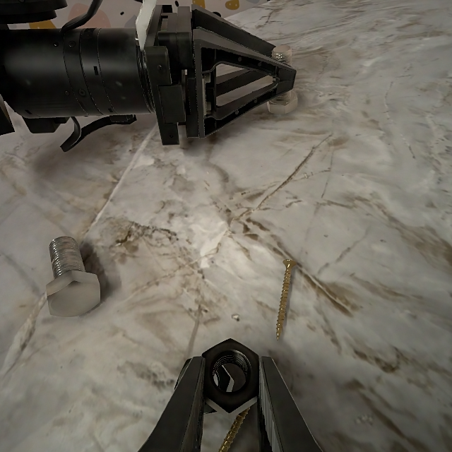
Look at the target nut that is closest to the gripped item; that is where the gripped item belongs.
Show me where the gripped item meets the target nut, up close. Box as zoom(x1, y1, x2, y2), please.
zoom(120, 242, 330, 452)
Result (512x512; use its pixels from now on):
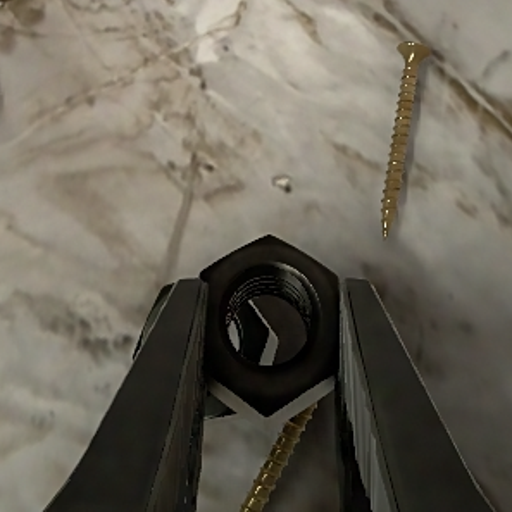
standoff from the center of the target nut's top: 6.6 mm
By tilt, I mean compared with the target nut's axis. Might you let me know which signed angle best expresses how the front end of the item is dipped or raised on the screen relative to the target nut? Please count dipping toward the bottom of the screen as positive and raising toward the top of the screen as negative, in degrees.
+8°
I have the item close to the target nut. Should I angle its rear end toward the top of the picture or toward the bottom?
Bottom
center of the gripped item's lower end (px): (267, 340)
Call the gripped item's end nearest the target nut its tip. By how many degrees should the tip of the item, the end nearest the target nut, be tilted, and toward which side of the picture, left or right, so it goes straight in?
9° to the right
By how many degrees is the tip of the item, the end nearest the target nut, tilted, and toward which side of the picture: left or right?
9° to the left
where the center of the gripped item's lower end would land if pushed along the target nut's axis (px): (274, 346)
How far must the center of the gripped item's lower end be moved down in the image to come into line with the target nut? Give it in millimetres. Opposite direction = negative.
-0.4
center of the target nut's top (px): (198, 345)
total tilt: 12°
